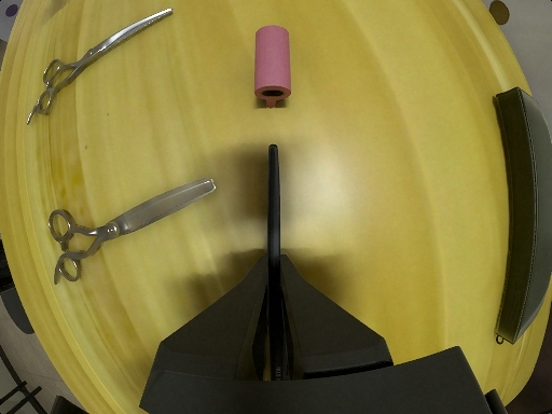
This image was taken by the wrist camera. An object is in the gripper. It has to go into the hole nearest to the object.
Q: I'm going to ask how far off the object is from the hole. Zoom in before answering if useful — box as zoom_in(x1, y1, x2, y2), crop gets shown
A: zoom_in(190, 60, 350, 220)
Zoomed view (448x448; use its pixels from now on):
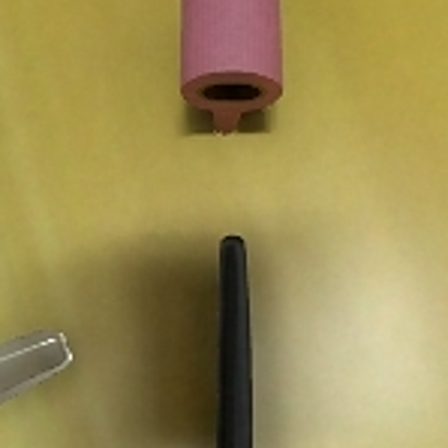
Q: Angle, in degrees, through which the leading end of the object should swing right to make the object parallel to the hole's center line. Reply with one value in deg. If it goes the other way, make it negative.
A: -1
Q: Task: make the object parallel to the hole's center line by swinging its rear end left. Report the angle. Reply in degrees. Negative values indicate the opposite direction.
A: -1
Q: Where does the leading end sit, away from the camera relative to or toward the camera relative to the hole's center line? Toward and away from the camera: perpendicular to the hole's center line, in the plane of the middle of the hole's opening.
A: Away
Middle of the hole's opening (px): (231, 92)
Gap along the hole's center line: 24.1 mm
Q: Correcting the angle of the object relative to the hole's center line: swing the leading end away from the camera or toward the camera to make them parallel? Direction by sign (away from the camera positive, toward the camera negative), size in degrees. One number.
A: -1
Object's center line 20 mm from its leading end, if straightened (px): (234, 347)
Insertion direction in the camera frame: [-0.01, -1.00, -0.05]
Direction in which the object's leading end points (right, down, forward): [0.00, -1.00, -0.04]
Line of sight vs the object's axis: 77°
